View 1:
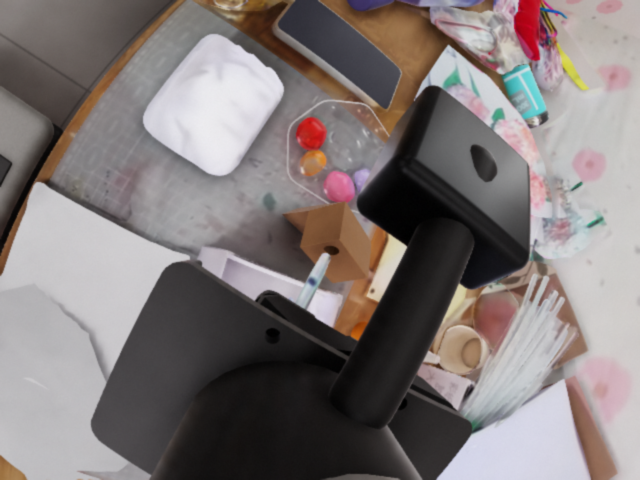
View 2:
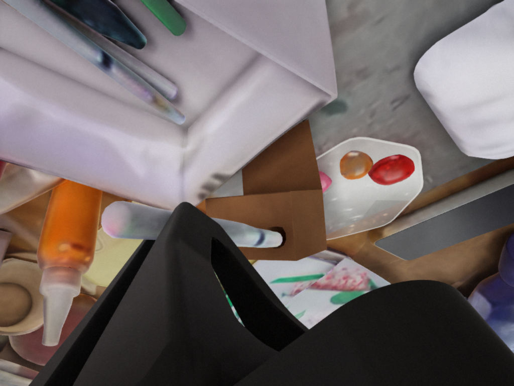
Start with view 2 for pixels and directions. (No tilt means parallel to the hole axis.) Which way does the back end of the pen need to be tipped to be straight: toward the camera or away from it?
The back end needs to be tipped away from the camera.

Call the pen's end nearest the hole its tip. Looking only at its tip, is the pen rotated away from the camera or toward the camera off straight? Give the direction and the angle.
Away from the camera, 11°

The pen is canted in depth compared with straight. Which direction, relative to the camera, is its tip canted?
Away from the camera

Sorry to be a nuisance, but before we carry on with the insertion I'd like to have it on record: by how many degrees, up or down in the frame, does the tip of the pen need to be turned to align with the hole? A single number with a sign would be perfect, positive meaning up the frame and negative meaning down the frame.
+8°

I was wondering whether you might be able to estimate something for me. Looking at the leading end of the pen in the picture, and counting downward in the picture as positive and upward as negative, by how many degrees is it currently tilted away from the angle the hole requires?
+8°

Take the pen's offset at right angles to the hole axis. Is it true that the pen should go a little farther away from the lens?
Yes

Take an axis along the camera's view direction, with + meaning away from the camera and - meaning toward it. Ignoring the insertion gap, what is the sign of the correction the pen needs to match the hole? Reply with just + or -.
+

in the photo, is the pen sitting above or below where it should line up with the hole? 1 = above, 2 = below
2

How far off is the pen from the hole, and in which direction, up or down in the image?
1 mm down

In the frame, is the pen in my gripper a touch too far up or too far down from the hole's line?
down
